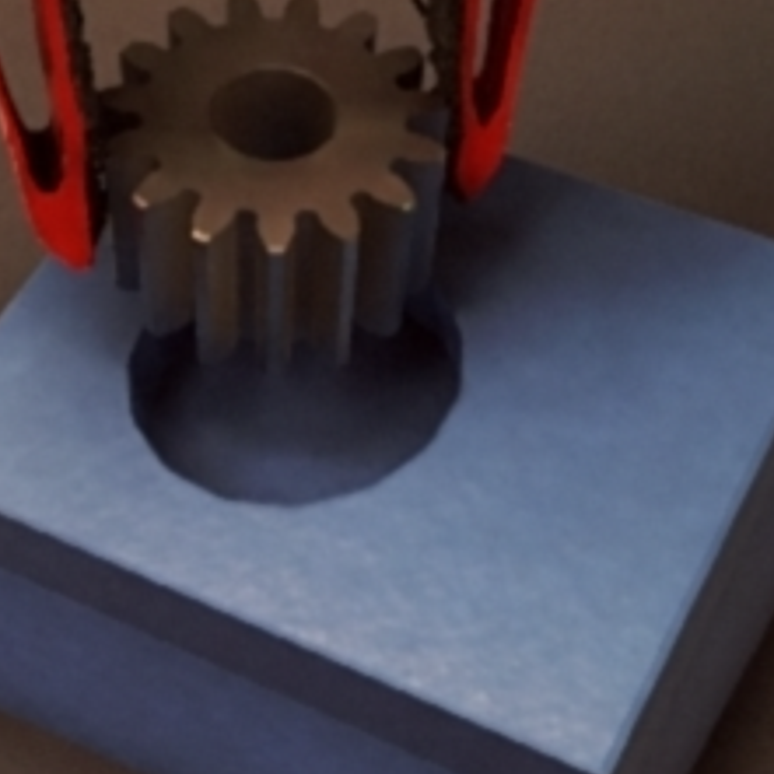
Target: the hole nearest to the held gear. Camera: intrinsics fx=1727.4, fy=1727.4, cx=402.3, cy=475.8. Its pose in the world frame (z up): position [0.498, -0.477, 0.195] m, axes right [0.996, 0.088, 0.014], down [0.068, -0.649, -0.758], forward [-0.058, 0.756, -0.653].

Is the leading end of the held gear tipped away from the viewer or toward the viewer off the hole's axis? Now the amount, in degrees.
Away, 3.0°
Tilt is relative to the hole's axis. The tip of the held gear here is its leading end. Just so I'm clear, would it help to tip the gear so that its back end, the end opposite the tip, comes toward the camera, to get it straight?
No
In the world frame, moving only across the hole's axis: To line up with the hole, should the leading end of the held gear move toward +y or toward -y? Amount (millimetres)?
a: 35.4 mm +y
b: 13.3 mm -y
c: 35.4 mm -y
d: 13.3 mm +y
b
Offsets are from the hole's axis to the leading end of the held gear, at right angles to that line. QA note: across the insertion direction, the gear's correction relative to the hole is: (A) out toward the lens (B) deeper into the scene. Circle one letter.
A
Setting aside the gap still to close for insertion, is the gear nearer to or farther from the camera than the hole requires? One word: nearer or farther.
farther
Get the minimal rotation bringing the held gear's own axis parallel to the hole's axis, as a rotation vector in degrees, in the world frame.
[-1, -8, -2]
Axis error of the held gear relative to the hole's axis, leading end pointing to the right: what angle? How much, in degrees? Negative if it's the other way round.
-8.0
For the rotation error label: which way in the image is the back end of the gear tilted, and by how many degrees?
Right, 8.0°
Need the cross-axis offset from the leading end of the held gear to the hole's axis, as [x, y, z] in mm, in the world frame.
[3.8, -13.3, -3.7]
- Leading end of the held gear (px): [272, 246]
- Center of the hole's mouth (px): [294, 363]
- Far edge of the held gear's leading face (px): [248, 127]
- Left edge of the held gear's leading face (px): [110, 263]
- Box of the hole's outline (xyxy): [127, 235, 462, 506]
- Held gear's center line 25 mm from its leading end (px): [274, 113]
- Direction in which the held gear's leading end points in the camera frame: [-0.07, 0.52, 0.85]
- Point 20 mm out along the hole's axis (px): [274, 264]
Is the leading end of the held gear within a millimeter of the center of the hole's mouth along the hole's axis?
No
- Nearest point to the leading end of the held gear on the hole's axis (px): [287, 329]
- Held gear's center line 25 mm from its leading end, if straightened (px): [244, 109]
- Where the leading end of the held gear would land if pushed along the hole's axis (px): [279, 280]
